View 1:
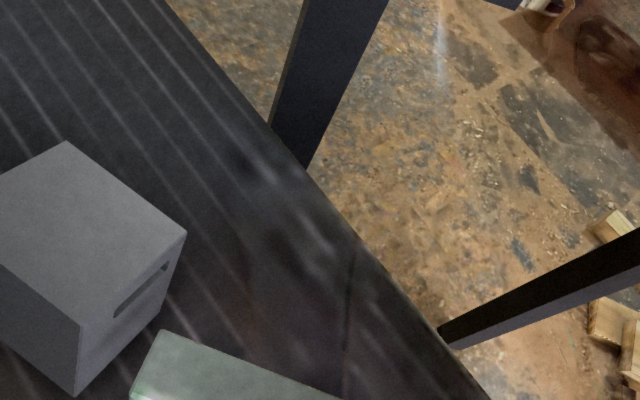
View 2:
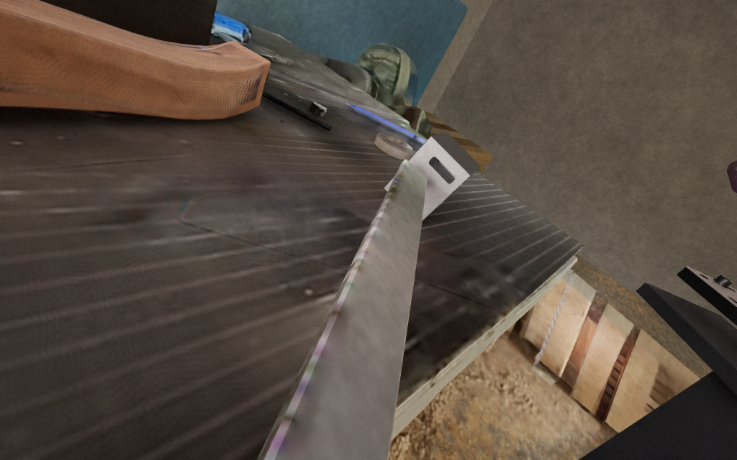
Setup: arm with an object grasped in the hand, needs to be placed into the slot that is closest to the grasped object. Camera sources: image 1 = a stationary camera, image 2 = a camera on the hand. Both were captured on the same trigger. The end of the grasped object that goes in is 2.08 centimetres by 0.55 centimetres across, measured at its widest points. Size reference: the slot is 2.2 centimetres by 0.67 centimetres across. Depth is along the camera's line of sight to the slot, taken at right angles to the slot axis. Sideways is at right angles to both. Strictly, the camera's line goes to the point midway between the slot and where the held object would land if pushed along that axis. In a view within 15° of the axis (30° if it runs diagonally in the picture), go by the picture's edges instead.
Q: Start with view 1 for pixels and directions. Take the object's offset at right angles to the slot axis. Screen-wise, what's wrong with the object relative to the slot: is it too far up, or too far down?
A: It's too far down on the screen.
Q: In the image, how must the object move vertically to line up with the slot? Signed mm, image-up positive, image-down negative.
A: +14.8 mm
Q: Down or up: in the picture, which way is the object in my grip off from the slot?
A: down
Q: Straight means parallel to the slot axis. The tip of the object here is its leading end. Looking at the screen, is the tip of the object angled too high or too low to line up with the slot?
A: Too low
